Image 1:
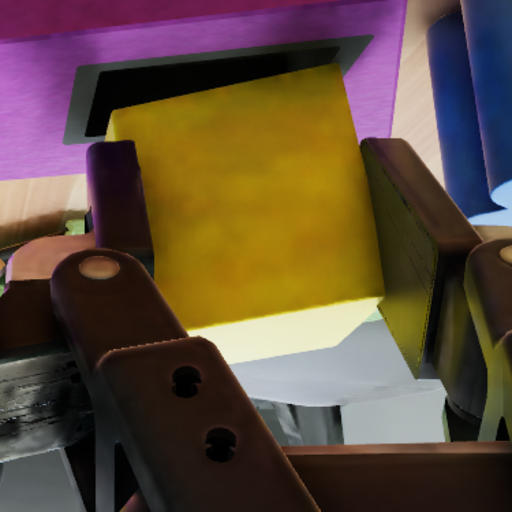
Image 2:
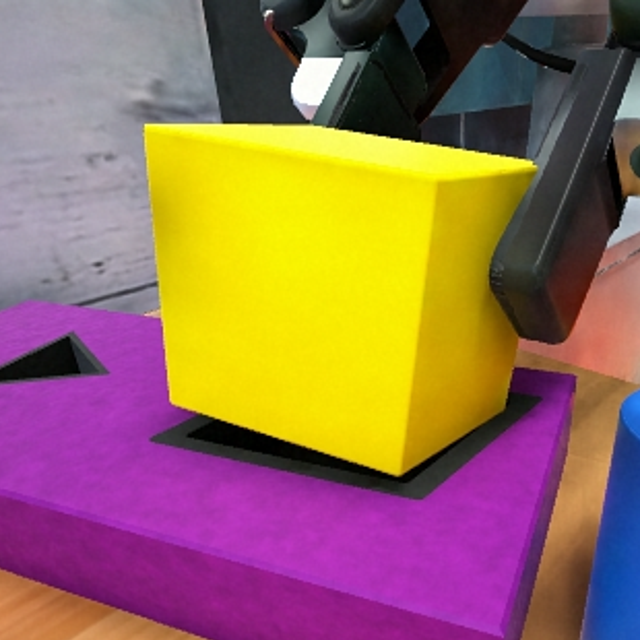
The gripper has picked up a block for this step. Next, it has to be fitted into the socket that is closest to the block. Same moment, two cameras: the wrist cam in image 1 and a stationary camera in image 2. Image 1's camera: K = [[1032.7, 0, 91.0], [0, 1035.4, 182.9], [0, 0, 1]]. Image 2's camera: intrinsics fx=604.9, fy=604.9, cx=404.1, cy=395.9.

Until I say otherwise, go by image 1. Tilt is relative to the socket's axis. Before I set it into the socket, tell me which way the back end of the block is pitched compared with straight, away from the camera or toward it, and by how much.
Toward the camera by 4°
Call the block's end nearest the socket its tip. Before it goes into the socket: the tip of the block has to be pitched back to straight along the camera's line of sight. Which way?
Toward the lens
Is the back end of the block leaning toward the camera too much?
Yes
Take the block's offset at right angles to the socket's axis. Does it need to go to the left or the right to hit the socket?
left
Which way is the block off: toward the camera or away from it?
Away from the camera, 4 mm.
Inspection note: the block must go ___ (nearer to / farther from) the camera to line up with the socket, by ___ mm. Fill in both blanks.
Nearer to, 4 mm
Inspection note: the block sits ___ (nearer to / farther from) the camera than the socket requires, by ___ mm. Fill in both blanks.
Farther from, 4 mm
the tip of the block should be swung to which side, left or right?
right
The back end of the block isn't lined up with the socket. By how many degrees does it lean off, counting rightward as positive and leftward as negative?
+7°
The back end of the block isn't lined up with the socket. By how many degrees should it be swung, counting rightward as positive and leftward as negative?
-7°
